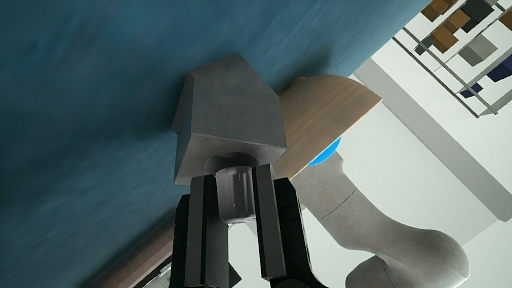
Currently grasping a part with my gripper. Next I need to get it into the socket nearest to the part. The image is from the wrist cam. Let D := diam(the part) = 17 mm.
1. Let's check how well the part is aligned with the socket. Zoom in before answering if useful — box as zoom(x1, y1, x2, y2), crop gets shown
zoom(140, 110, 290, 260)
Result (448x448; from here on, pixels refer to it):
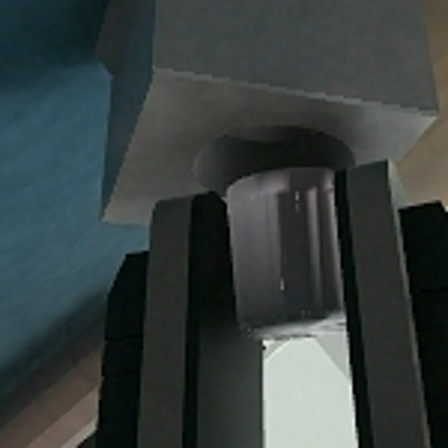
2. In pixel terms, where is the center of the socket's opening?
(274, 168)
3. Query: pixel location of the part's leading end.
(291, 189)
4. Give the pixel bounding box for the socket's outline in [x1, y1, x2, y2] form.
[192, 125, 354, 204]
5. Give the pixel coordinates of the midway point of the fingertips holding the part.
(295, 259)
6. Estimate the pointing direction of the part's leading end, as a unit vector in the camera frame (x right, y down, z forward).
[-0.10, -0.91, 0.40]
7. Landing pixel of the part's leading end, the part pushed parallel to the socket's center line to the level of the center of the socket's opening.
(290, 155)
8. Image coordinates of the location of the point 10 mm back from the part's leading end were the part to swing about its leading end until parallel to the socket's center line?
(294, 261)
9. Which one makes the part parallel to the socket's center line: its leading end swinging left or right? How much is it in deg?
2° right
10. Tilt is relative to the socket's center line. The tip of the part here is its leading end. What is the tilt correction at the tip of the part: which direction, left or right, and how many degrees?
Right, 2°
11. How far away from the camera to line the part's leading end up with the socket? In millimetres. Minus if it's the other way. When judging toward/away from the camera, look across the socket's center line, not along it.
3.3
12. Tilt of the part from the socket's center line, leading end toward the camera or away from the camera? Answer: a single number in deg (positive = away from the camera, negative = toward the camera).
-10
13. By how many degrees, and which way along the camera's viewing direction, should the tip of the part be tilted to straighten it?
10° away from the camera
